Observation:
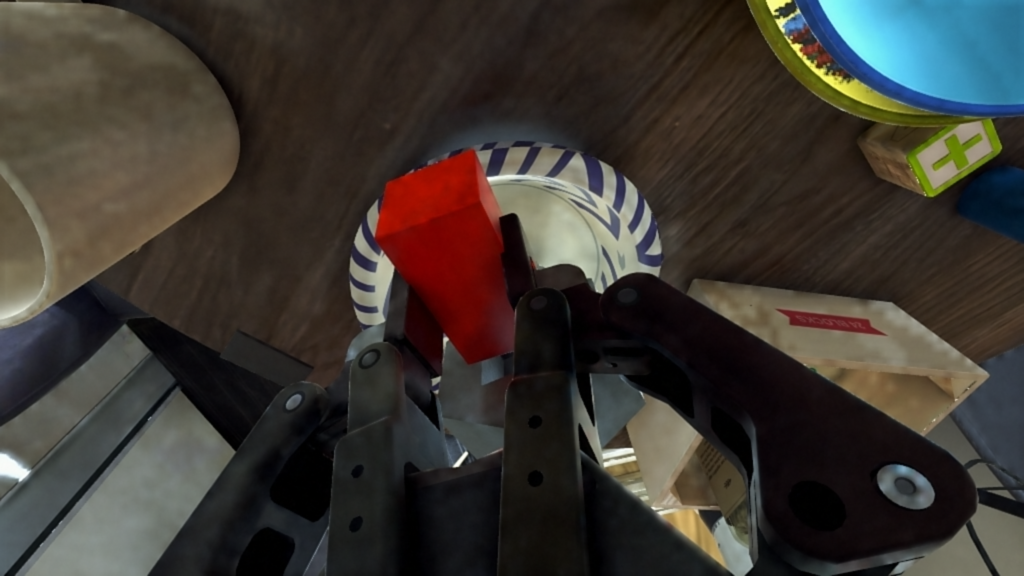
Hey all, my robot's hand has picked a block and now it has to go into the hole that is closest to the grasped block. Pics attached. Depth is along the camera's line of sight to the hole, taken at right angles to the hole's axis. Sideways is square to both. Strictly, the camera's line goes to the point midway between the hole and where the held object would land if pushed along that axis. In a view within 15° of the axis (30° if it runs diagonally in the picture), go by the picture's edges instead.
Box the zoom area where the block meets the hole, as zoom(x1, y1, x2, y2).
zoom(370, 140, 670, 440)
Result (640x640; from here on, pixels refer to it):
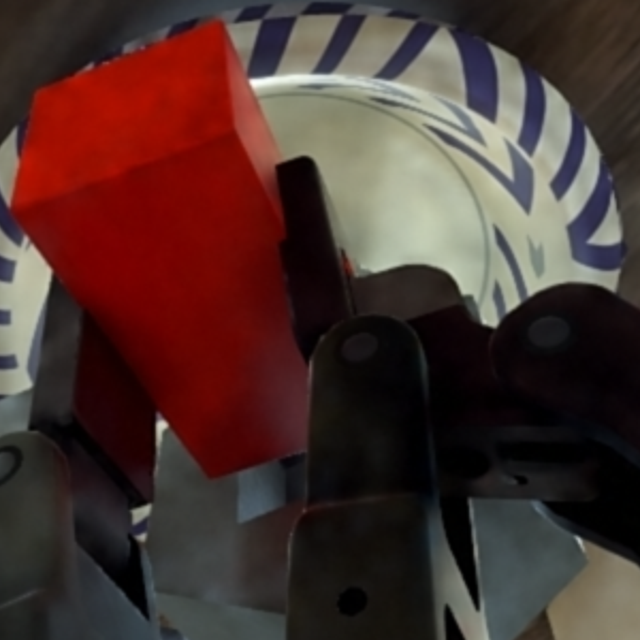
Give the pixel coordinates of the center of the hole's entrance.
(312,431)
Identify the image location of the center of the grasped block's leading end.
(283,391)
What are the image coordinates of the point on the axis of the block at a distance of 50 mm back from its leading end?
(155,167)
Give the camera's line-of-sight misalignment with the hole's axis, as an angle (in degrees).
54°
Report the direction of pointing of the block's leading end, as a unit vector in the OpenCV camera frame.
[0.33, 0.67, 0.67]
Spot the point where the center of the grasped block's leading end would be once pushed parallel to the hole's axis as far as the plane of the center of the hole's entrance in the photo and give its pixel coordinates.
(308,427)
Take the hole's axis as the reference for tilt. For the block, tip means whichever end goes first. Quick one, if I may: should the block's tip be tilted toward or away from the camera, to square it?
Toward
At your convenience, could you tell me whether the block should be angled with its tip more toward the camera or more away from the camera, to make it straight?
Toward
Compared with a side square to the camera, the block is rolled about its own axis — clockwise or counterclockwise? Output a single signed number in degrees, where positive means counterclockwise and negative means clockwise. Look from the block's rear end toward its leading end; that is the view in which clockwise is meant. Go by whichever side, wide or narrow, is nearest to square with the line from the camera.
-17
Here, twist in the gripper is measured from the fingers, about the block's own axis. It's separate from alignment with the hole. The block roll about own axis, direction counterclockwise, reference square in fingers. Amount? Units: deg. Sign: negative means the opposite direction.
-1
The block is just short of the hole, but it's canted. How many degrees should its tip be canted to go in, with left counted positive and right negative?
-4°
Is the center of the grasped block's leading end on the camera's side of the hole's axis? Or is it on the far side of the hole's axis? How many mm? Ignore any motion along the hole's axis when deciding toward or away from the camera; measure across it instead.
Far side, 1.8 mm
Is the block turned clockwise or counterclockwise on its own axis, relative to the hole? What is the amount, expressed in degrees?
0°
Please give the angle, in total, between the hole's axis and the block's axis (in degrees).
13°
